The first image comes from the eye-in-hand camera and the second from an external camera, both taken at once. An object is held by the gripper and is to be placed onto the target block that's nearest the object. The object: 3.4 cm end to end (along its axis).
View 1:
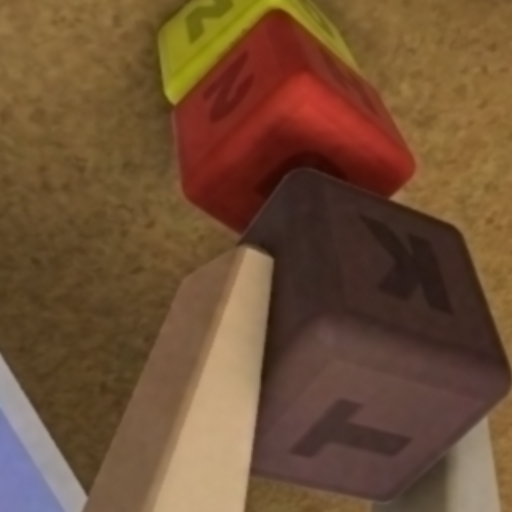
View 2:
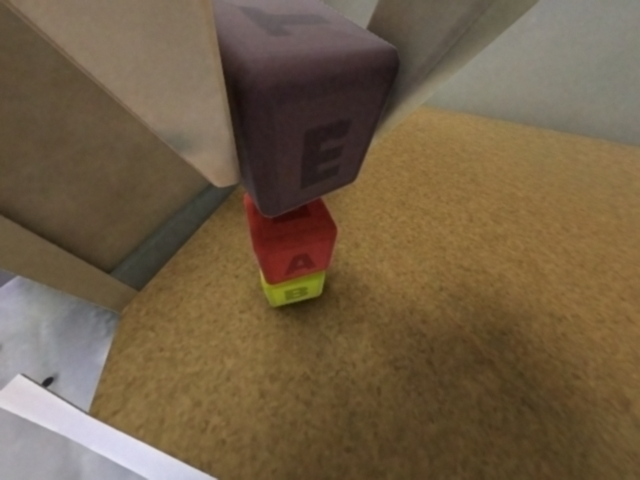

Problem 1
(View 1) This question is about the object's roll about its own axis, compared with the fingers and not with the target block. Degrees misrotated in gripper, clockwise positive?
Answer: -6°

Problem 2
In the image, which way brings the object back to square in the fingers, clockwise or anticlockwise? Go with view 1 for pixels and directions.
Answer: clockwise

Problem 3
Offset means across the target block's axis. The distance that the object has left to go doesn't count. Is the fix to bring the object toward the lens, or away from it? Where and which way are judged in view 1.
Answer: Toward the lens, 1.6 mm.

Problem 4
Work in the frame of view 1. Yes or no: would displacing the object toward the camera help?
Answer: Yes

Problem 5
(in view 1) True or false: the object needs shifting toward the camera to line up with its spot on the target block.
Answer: True

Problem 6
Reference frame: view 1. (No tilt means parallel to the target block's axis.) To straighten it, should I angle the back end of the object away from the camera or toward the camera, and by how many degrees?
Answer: Toward the camera, 5 degrees

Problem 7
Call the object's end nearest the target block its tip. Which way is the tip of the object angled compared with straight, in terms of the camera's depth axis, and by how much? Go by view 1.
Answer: Toward the camera, 5°

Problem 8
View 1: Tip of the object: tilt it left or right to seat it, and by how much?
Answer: Left by 6°

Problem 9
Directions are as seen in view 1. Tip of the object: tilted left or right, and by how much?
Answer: Right by 6°

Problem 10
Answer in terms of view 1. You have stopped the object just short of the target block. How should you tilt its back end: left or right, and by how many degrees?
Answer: Right, 6°

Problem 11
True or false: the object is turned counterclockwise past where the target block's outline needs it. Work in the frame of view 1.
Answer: True

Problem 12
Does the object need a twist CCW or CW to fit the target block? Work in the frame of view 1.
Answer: It needs a 15° twist CW.

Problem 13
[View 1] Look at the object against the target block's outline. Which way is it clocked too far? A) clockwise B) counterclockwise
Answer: B
